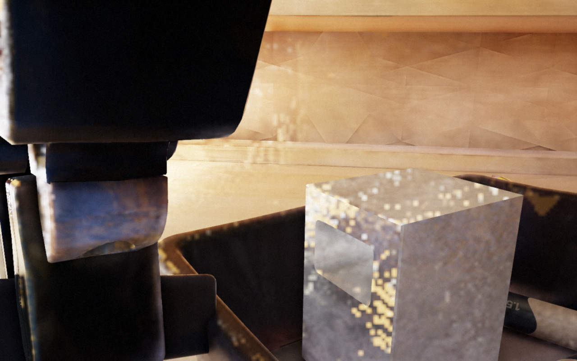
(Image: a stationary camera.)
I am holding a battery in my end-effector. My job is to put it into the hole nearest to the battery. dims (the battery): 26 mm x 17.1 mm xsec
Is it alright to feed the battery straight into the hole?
Not yet. Swing the battery's tail end 10° toward the bottom of the picture and 13° to the far side, pivoting on its leading end. Twist it 24° clockwise, as seen from its tail end. Shift the battery 2 mm toward the top of the picture and 2 mm to the near side. Then guide it straight in.
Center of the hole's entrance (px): (341,260)
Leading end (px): (191,311)
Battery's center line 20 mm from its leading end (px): (107,318)
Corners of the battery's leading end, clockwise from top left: (169,277), (219,274), (219,352), (167,343)
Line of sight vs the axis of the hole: 55°
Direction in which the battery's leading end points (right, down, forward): [0.76, 0.12, 0.64]
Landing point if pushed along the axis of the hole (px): (340,268)
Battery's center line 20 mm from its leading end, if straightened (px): (104,336)
